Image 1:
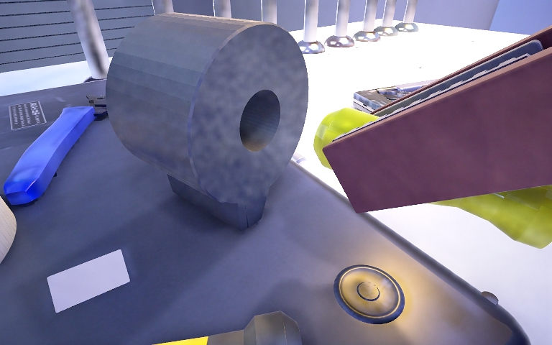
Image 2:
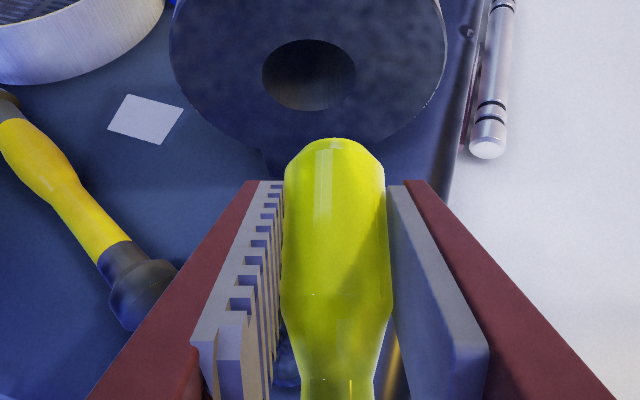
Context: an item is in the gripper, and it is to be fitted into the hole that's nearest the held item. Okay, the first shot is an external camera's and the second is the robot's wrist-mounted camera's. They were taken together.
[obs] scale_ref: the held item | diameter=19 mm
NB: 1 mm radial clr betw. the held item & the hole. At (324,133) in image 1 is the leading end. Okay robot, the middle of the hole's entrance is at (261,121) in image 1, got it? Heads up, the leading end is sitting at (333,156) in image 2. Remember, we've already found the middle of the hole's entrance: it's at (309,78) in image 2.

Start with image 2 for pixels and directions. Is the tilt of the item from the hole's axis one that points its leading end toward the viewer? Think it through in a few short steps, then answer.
Leading end at (333,156)
30 mm back along its center line: (336,313)
If it were straight, that would be at (339,310)
The difference has a component of 3.1 px away from the viewer
At about 1.65 px/mm, that's 3.1 / 1.65 = 1.9 mm
Its rear end leans asin(1.9 / 30) = 4° that way, so its leading end points toward the viewer
Answer: yes
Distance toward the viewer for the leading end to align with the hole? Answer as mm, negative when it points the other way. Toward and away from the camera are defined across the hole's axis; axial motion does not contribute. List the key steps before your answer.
Image 2: leading end at (333,156), hole at (309,78)
Image 1: leading end at (324,133), hole at (261,121)
Let g be the gap along the axis, d the offset away from image 2's camera, and s the offset to the right in image 2
s ≈ 4.6 mm
In image 2 it looks 14.5 mm out along the axis: 0.69 g + 0.72 d - 0.03 s = 14.5
In image 1 it looks -2.4 mm across the axis (down is positive): 0.86 d - 0.51 s = -2.4
Solving: g = 21.3 mm, d = -0.1 mm
Answer: -0.1
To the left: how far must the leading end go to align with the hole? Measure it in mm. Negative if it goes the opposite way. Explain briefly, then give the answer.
Leading end at (333,156), hole at (309,78)
Gap along the axis ≈ 21.3 mm
Pushed straight in, it lands at (330,78)
Its miss has a component of 21.0 px to the right
Scale that way ≈ 4.53 px/mm
Offset = 21.0 / 4.53 = 4.6 mm
Answer: 4.6
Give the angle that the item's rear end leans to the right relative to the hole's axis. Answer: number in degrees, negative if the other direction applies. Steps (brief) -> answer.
Leading end at (333,156)
30 mm back along its center line: (336,313)
If it were straight, that would be at (339,310)
The difference has a component of 2.6 px to the left
At about 6.23 px/mm, that's 2.6 / 6.23 = 0.4 mm
Its rear end leans asin(0.4 / 30) = 1° that way, so its leading end points to the right
Answer: -1
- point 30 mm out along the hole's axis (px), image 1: (343,147)
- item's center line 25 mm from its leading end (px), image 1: (405,164)
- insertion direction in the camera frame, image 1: [-0.79, -0.33, 0.51]
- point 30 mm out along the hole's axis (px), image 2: (310,195)
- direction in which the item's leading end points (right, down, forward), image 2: [0.00, -0.90, 0.44]
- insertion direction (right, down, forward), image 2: [-0.02, -0.87, 0.50]
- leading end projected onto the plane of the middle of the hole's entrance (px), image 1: (270,116)
